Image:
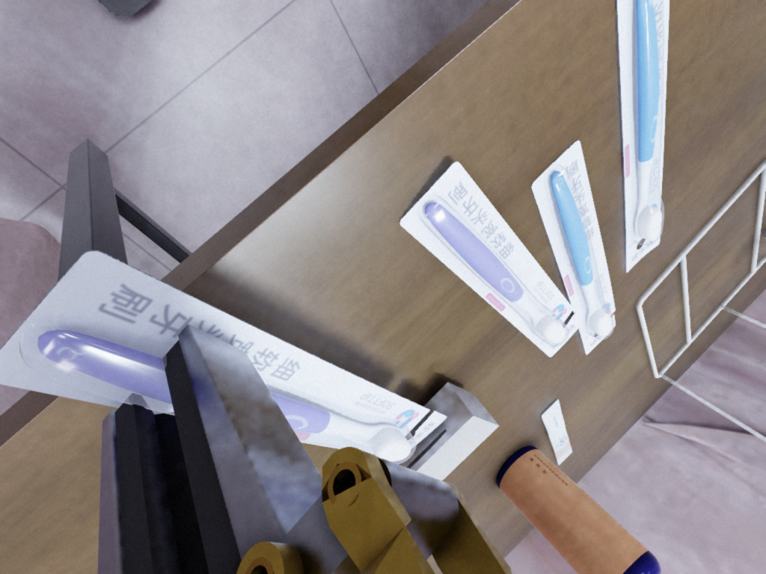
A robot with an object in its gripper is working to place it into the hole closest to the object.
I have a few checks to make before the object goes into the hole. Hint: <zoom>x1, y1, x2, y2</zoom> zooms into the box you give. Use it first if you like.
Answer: <zoom>180, 254, 500, 574</zoom>
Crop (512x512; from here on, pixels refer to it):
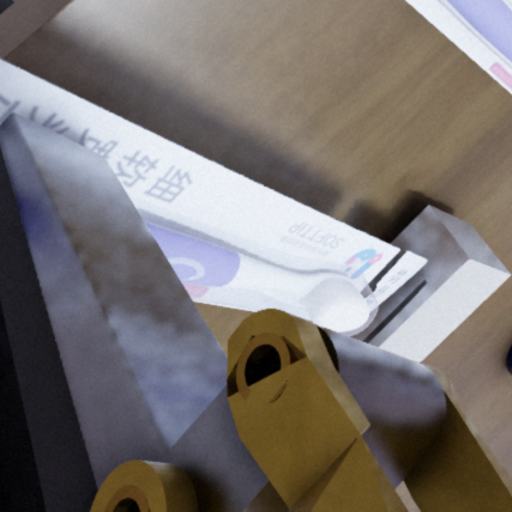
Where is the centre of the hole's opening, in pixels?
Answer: (390,317)
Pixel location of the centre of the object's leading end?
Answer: (391,293)
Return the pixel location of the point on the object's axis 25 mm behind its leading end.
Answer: (364,284)
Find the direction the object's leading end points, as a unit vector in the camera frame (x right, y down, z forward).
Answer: [0.48, 0.40, 0.78]
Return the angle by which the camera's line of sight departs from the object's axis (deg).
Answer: 25°
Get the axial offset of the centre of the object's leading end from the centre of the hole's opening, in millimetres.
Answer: 3.4 mm
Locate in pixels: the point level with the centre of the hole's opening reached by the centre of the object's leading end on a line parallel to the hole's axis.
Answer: (395,294)
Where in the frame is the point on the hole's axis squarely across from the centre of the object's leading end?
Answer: (386,316)
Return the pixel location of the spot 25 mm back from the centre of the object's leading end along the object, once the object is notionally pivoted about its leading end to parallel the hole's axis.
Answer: (355,283)
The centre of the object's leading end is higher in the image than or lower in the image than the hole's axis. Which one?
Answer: higher
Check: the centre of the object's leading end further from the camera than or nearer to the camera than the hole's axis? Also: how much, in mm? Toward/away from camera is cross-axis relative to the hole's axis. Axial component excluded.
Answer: nearer, 0.5 mm
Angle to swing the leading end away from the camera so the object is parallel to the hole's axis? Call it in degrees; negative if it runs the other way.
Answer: -9
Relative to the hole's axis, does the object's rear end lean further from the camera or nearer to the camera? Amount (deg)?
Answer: nearer, 9°
